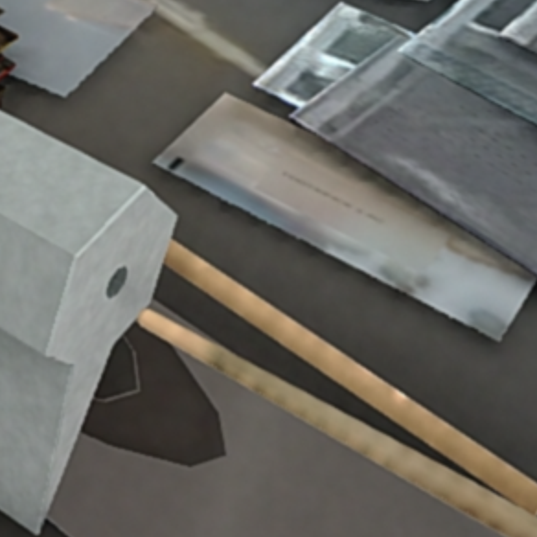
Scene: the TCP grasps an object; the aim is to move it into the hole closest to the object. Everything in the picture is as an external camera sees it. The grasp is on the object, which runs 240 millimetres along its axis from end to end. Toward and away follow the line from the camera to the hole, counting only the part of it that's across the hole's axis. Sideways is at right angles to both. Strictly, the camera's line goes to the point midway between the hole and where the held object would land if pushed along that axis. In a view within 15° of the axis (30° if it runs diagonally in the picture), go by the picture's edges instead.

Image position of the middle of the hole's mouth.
[116, 282]

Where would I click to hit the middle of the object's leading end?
[139, 314]

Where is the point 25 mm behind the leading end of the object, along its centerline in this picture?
[269, 386]

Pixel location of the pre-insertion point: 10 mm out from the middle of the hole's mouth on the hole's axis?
[163, 308]

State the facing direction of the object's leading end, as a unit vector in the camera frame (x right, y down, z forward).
[-0.87, -0.45, 0.18]

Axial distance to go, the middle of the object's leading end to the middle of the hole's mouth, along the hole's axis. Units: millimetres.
7 mm

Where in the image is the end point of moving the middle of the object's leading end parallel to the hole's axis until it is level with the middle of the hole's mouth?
[107, 296]

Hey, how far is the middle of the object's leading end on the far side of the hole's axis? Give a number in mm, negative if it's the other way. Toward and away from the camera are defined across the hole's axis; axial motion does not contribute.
0

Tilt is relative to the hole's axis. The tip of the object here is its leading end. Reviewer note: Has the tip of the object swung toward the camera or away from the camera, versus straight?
The tip has swung 13° toward the camera.
